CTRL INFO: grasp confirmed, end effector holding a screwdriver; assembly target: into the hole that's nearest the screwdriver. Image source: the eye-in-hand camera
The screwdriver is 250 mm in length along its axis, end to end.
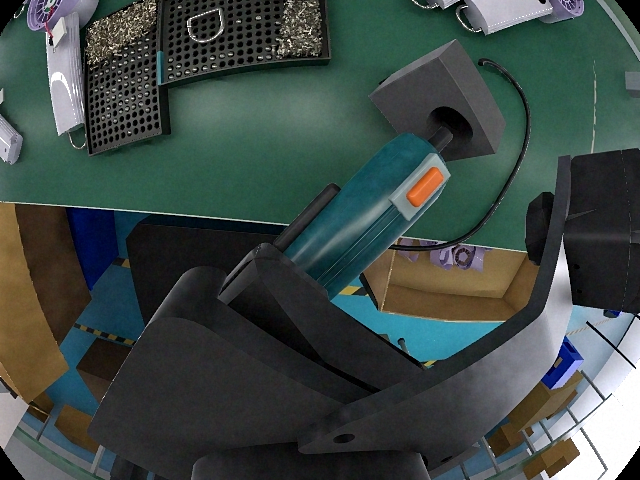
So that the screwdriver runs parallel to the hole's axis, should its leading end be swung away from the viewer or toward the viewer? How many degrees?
19° away

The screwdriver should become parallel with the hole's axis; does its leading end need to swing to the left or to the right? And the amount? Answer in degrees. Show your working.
Leading end at [446, 132]
50 mm back along its center line: [387, 194]
If it were straight, that would be at [407, 194]
The difference has a component of 18.2 px to the left
At about 2.08 px/mm, that's 18.2 / 2.08 = 8.8 mm
Its tail end leans asin(8.8 / 50) = 10° that way, so its leading end points to the right
=> 10° left

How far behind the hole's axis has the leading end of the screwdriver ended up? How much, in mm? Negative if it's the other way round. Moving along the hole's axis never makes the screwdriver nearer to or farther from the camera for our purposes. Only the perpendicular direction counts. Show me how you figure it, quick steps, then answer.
Leading end at [446, 132], hole at [449, 128]
Gap along the axis ≈ 4.9 mm
Pushed straight in, it lands at [449, 128]
Its miss has a component of 0.6 px toward the viewer
Scale that way ≈ 1.28 px/mm
Offset = 0.6 / 1.28 = 0.5 mm
=> -0.5

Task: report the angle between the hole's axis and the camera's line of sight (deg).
40

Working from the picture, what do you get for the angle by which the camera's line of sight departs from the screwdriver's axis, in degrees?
61

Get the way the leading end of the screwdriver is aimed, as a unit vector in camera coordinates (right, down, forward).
[0.70, -0.71, -0.12]
